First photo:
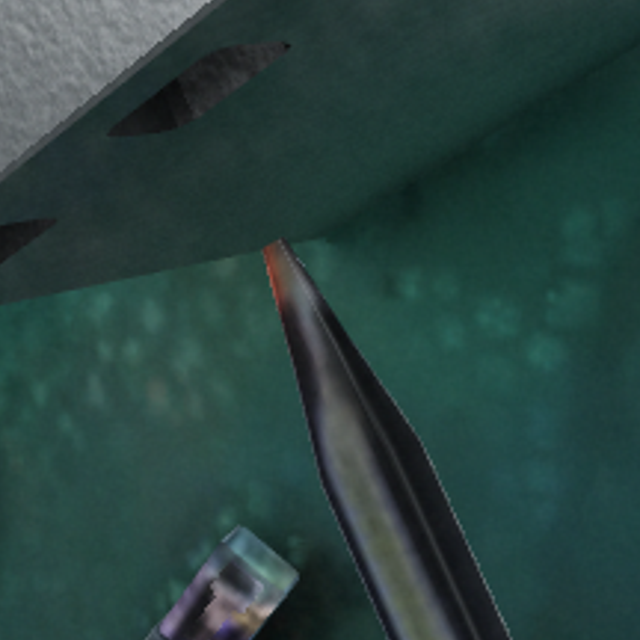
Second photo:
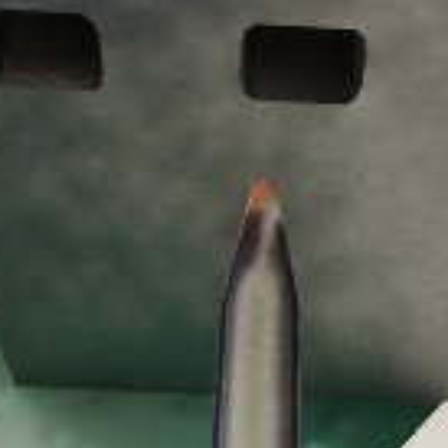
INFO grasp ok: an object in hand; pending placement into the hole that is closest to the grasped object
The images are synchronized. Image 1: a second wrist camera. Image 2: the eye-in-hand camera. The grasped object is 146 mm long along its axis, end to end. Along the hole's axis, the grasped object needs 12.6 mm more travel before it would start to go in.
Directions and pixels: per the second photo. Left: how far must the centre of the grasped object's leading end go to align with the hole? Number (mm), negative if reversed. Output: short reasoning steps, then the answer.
Leading end at (265, 182), hole at (302, 66)
Gap along the axis ≈ 12.6 mm
Pushed straight in, it lands at (267, 107)
Its miss has a component of 34.1 px left
Scale that way ≈ 7.78 px/mm
Offset = 34.1 / 7.78 = 4.4 mm
So: -4.4

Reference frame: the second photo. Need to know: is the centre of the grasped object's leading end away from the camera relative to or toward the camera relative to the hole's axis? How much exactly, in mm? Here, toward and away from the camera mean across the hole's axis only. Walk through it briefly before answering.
The second photo: leading end at (265, 182), hole at (302, 66)
The first photo: leading end at (273, 243), hole at (197, 90)
Let g be the gap along the axis, d the offset away from the second photo's camera, and s the offset to the right in the second photo
s ≈ -4.4 mm
In the second photo it looks 12.4 mm out along the axis: 0.62 g + 0.78 d + 0.02 s = 12.4
In the first photo it looks 14.1 mm out along the axis: 0.96 g + 0.2 d - 0.19 s = 14.1
Solving: g = 12.6 mm, d = 6.0 mm
So: away, 6.0 mm

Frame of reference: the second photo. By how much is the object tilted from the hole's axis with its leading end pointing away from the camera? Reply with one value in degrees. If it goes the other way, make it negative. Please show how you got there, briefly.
If it were straight, the object would be seen about 44° from end-on
It's seen about 46° from end-on
Its rear end leans 46 - 44 = 2° away from the camera, so its leading end points toward the camera
So: -2
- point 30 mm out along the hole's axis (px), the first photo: (342, 430)
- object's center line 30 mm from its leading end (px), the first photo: (416, 566)
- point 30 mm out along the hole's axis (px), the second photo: (299, 259)
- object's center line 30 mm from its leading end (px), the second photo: (257, 386)
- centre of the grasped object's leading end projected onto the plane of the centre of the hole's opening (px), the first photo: (216, 109)

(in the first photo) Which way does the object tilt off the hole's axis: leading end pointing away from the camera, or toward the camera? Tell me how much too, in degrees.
toward, 1 degree
